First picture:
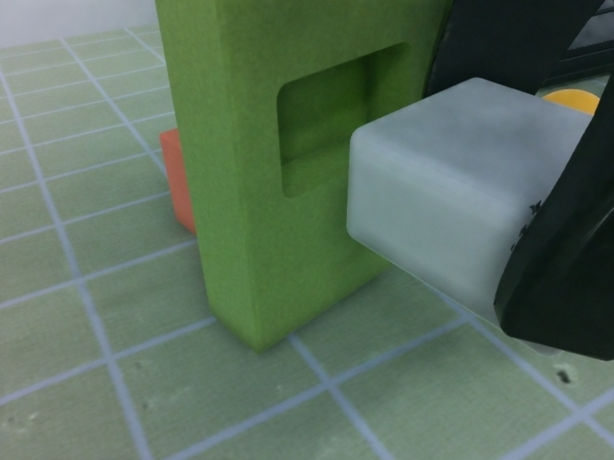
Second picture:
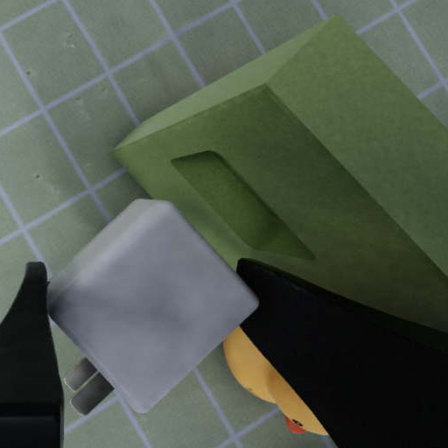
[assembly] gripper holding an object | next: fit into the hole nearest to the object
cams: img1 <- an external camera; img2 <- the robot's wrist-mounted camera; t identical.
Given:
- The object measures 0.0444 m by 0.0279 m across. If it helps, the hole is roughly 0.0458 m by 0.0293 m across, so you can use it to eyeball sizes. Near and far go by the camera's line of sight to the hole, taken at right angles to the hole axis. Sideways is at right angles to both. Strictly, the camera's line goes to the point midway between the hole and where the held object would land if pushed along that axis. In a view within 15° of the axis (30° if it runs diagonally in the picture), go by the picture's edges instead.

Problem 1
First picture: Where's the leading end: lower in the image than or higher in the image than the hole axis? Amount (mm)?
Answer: Lower, 2.2 mm
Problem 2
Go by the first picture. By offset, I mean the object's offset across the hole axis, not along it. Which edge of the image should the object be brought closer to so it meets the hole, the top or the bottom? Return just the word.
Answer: top
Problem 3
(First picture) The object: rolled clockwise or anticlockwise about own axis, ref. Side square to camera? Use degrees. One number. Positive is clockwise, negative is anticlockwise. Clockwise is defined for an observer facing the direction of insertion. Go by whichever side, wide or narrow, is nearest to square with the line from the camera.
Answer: -34
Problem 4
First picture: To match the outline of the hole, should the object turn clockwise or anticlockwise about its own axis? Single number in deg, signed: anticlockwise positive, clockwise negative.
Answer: 0
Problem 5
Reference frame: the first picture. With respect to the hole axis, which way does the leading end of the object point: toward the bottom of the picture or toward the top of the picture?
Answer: Up
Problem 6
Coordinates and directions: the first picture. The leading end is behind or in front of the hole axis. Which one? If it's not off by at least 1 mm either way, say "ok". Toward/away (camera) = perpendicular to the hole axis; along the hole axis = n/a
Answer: Behind
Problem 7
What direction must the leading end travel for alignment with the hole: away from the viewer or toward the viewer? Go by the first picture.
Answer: Toward
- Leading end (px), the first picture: [407, 151]
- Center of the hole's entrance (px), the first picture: [349, 118]
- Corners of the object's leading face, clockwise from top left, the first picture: [345, 128], [470, 74], [454, 168], [341, 232]
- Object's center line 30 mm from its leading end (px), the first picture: [521, 203]
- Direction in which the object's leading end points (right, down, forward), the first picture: [-0.67, -0.44, 0.60]
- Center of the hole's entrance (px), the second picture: [234, 204]
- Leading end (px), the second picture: [196, 242]
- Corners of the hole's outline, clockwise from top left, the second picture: [167, 160], [215, 148], [321, 262], [249, 248]
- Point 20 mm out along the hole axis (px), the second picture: [193, 245]
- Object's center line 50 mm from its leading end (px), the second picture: [89, 341]
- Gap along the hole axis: 17.4 mm
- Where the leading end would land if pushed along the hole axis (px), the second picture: [230, 208]
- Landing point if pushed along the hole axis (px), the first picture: [354, 129]
